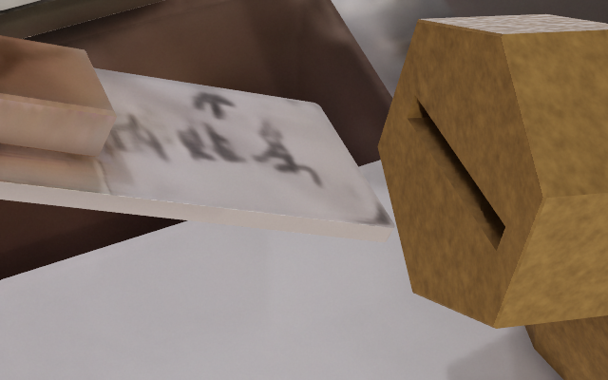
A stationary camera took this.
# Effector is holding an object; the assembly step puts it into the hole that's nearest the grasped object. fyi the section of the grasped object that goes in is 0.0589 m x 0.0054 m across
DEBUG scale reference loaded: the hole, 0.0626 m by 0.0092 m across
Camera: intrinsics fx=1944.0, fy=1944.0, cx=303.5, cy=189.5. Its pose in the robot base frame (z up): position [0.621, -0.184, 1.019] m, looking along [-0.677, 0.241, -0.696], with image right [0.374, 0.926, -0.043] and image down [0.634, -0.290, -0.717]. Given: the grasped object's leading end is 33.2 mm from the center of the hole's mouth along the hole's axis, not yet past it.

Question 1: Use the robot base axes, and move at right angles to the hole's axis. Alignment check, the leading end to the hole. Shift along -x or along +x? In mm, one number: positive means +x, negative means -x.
1.6

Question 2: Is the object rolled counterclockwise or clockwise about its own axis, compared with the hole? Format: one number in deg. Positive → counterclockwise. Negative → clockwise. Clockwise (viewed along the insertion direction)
1

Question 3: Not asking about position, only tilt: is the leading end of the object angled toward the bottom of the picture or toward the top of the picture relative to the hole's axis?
Down

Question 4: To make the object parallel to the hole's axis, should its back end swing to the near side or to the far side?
Far side

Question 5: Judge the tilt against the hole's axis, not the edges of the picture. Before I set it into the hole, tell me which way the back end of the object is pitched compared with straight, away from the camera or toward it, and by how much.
Toward the camera by 8°

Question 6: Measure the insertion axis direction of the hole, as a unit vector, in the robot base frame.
[0.00, 0.96, -0.29]

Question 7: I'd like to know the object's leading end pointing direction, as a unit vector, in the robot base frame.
[0.02, 0.87, -0.49]

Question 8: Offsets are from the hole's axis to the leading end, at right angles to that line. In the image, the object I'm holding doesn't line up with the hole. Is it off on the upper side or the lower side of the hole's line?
upper

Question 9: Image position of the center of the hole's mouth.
(454, 170)

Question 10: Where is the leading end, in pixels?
(353, 171)

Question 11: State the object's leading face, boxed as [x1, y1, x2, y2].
[313, 104, 397, 243]

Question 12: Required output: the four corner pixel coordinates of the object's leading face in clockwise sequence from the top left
(320, 104), (397, 228), (388, 243), (313, 118)

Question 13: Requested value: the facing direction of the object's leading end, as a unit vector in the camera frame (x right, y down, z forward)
[0.83, 0.11, 0.54]

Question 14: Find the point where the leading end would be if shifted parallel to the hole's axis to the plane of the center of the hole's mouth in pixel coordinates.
(452, 163)

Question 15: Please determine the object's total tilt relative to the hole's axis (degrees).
13
